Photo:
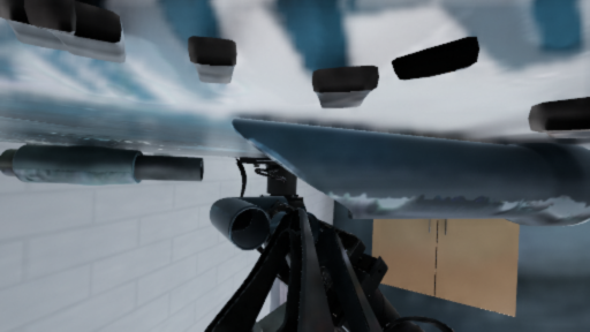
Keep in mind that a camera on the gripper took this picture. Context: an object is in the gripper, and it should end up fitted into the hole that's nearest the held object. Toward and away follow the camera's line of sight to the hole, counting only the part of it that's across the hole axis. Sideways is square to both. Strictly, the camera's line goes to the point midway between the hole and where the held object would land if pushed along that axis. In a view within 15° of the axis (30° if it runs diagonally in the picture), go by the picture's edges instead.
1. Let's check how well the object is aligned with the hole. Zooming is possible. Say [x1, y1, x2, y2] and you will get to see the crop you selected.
[190, 160, 340, 310]
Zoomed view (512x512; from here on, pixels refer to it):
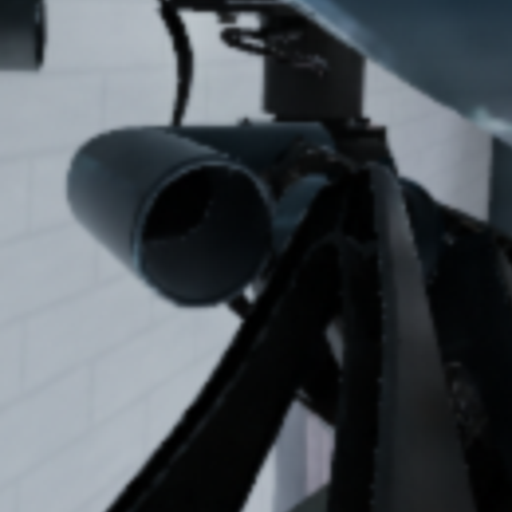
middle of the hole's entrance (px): (208, 232)
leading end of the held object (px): (313, 229)
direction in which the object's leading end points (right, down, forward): [-0.62, 0.14, 0.77]
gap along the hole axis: 8 mm
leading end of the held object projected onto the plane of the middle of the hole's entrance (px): (292, 219)
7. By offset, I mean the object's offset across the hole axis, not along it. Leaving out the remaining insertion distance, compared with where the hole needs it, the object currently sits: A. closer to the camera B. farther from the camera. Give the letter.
B
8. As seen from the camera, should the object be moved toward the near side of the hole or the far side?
near
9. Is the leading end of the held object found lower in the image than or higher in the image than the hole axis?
higher
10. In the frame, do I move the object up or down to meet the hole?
down
